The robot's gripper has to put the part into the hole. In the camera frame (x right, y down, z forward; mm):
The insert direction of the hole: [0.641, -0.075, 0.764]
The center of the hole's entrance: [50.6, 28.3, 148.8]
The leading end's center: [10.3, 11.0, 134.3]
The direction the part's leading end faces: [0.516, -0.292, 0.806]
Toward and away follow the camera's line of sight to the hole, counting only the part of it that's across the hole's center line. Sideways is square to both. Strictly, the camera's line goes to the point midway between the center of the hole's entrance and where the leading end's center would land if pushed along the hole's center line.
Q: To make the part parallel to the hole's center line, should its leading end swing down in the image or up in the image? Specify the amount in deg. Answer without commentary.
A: 14° down

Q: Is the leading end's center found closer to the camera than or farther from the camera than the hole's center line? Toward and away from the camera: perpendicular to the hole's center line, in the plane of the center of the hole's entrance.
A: farther

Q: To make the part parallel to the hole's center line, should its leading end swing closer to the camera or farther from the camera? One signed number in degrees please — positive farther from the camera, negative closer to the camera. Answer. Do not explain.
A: -1

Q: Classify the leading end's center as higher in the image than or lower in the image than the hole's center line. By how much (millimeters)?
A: 27.0 mm higher
